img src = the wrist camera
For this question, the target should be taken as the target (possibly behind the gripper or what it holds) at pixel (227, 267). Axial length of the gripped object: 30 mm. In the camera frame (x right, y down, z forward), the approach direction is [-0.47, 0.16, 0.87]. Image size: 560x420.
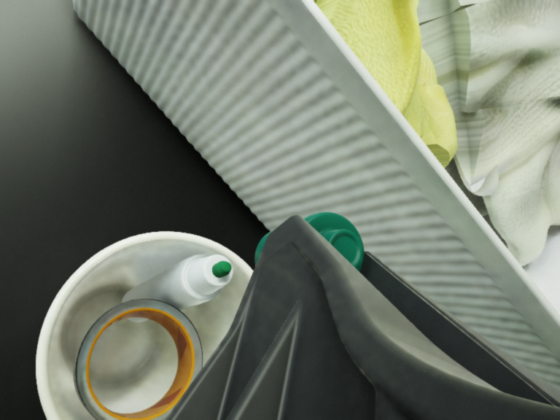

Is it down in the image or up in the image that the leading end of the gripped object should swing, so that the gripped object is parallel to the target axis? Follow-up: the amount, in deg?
Up, 1°

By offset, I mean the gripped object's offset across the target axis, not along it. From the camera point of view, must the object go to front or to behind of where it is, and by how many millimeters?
To front, 1.7 mm

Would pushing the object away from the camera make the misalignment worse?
Yes
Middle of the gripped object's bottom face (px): [282, 260]
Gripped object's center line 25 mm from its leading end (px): [333, 249]
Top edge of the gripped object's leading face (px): [276, 229]
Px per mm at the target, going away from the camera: 2.8
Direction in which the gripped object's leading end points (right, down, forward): [-0.46, 0.18, 0.87]
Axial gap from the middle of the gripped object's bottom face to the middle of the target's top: 35.1 mm
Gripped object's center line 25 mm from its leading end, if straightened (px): [333, 251]
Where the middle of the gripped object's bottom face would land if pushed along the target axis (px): [232, 268]
